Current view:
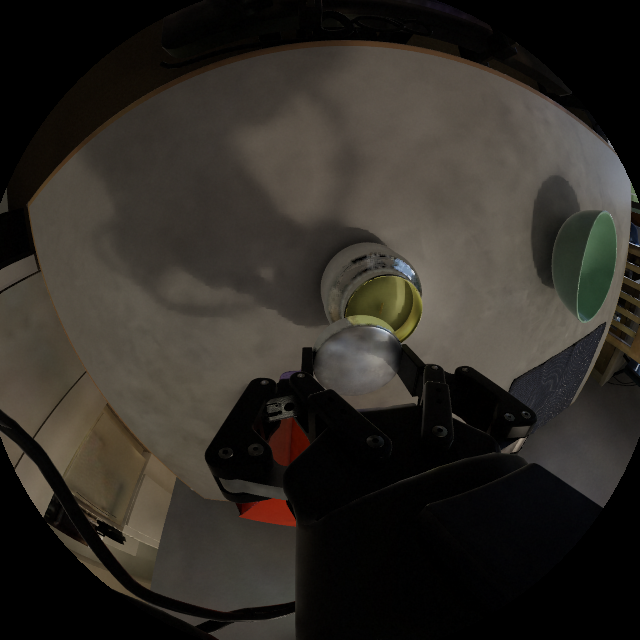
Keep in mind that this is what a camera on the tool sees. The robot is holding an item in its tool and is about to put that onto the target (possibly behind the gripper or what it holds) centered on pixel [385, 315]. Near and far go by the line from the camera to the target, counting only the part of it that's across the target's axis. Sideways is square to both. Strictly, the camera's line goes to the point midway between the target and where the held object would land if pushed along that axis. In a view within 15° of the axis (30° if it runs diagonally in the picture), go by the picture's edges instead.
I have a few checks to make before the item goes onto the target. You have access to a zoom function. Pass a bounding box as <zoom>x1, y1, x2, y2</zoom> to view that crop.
<zoom>210, 190, 440, 420</zoom>
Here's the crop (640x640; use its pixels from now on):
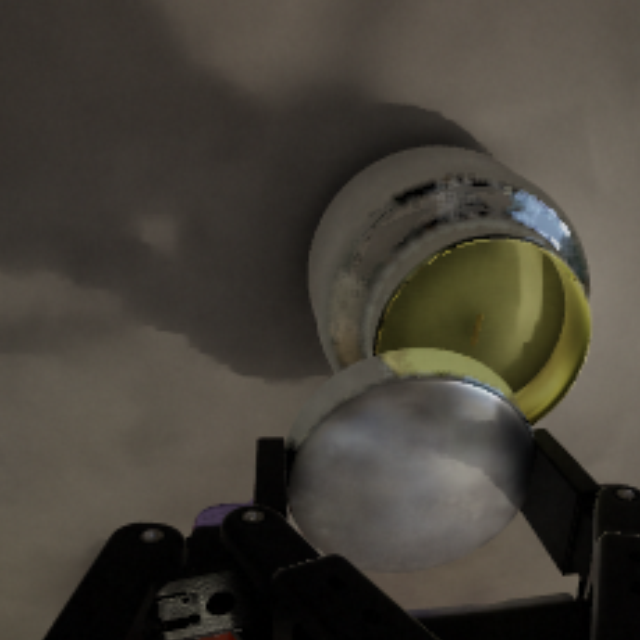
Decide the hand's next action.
Move the item 30.4 mm right and 18.0 mm closer to the camera. Then push it straight on.
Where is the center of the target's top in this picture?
(488, 348)
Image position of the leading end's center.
(407, 456)
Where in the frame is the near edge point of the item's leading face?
(355, 362)
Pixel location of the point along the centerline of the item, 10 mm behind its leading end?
(413, 480)
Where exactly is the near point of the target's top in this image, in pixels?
(444, 246)
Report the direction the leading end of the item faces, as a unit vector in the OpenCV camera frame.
[-0.05, -0.48, 0.88]
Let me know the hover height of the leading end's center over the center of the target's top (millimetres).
1.5 mm
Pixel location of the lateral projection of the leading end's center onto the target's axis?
(489, 350)
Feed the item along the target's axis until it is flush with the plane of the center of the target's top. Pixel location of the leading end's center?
(405, 452)
